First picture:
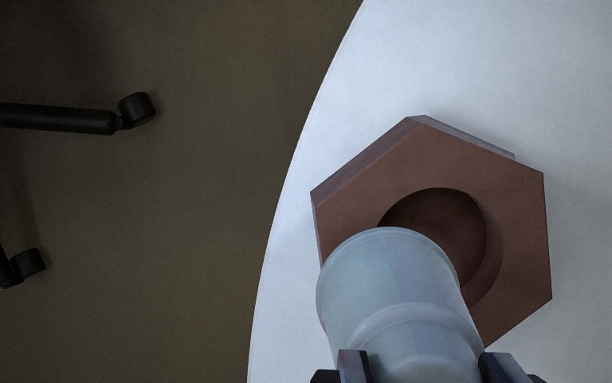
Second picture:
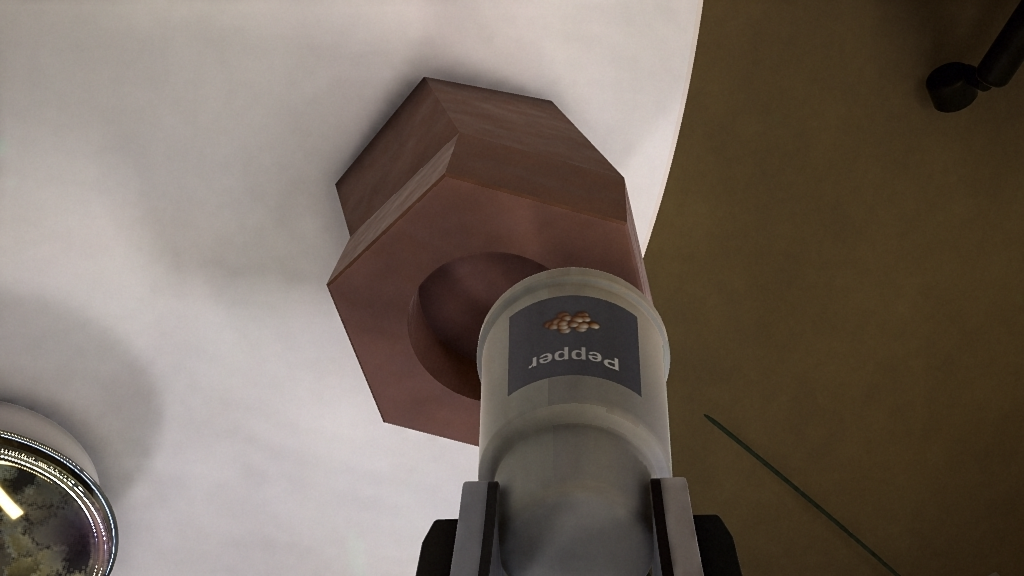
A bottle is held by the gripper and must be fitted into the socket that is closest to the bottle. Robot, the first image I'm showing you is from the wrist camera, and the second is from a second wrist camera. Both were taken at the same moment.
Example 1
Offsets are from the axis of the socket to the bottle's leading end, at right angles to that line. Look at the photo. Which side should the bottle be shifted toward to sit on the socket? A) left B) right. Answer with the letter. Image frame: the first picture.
B
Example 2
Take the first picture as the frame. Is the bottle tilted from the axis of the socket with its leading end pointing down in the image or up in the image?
Up
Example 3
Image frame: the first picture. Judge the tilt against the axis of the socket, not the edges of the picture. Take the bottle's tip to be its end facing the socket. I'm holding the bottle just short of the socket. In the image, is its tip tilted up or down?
Up
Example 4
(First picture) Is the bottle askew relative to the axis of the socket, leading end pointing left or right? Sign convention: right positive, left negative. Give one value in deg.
2
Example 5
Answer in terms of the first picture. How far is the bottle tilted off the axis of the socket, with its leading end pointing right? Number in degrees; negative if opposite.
2
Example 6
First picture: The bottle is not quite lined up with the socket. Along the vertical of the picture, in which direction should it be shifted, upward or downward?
Upward
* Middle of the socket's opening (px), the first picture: (436, 254)
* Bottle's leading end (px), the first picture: (386, 293)
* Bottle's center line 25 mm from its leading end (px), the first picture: (397, 327)
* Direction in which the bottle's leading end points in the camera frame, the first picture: [-0.02, -0.24, 0.97]
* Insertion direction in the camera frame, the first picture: [-0.05, -0.18, 0.98]
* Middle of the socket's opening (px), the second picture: (496, 331)
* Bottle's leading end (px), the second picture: (572, 352)
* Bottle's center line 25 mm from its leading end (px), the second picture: (573, 408)
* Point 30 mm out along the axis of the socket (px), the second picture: (484, 397)
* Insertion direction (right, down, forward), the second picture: [0.08, -0.50, 0.86]
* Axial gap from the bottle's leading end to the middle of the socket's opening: 22.7 mm
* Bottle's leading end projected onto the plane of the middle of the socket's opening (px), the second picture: (574, 304)
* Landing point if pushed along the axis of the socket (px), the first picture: (375, 273)
